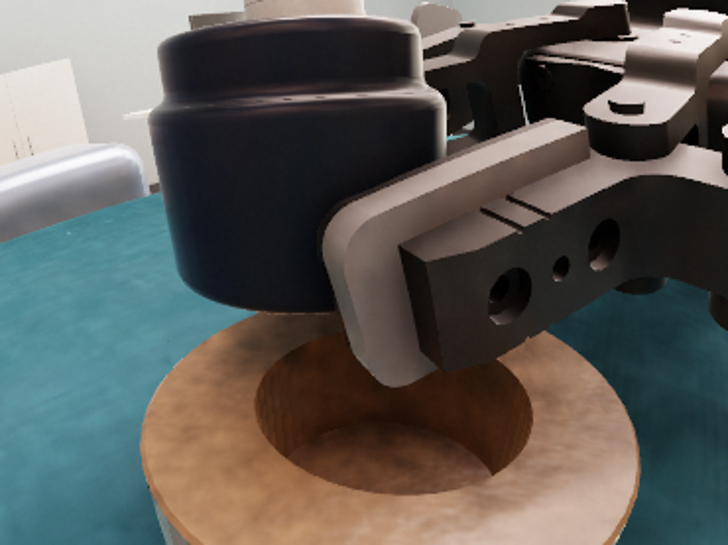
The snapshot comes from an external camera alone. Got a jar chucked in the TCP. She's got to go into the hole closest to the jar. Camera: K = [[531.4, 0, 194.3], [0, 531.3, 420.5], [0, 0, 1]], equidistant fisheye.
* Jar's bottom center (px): (308, 260)
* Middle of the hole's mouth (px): (394, 393)
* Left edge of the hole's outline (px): (255, 392)
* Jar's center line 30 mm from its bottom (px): (290, 59)
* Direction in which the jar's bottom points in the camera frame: [0.15, 0.78, 0.60]
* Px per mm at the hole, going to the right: 6.8
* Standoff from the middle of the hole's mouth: 15.9 mm
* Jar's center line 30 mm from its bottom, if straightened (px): (286, 59)

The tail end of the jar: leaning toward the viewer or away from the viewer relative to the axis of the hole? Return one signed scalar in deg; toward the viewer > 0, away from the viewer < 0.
1

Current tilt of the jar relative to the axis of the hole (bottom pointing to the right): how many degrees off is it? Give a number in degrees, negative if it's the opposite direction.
-1

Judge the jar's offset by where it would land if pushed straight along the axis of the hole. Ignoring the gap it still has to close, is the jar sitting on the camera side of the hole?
No

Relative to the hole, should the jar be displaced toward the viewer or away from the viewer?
Toward the viewer

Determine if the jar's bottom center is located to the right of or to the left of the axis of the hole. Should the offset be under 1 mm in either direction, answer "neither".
Left

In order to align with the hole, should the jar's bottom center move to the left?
No
